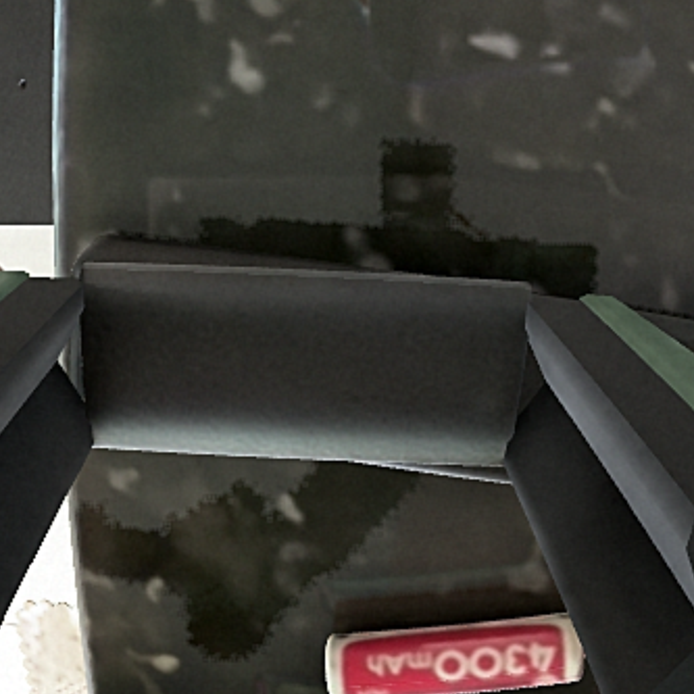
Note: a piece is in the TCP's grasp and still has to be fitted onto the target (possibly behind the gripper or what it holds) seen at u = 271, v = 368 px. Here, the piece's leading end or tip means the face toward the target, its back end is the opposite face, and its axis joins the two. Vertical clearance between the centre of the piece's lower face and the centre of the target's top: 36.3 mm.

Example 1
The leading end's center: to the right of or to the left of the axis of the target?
Right

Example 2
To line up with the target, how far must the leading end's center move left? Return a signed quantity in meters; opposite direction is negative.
0.0100

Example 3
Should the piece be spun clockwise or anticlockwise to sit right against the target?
clockwise

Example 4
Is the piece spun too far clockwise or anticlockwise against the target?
anticlockwise

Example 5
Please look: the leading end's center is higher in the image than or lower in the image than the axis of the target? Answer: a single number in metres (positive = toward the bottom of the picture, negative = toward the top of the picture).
-0.0090

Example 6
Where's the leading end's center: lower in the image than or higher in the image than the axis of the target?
Higher

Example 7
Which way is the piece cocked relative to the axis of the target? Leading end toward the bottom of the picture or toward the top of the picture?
Up

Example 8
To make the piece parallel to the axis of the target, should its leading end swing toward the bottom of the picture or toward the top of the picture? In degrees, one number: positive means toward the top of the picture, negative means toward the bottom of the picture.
-9

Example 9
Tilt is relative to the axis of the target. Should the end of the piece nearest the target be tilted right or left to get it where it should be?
right

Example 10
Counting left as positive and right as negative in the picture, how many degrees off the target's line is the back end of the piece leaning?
-7°

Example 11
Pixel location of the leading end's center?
[302, 365]

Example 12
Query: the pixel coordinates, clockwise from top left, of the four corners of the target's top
[69, 257], [508, 318], [477, 481], [61, 412]

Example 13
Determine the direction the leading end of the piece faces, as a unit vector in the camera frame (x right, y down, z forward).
[0.03, -0.37, 0.93]

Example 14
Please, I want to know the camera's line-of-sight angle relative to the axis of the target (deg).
16°

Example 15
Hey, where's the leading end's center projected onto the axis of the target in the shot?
[223, 432]

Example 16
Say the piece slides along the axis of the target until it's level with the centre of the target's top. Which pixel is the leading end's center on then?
[330, 317]
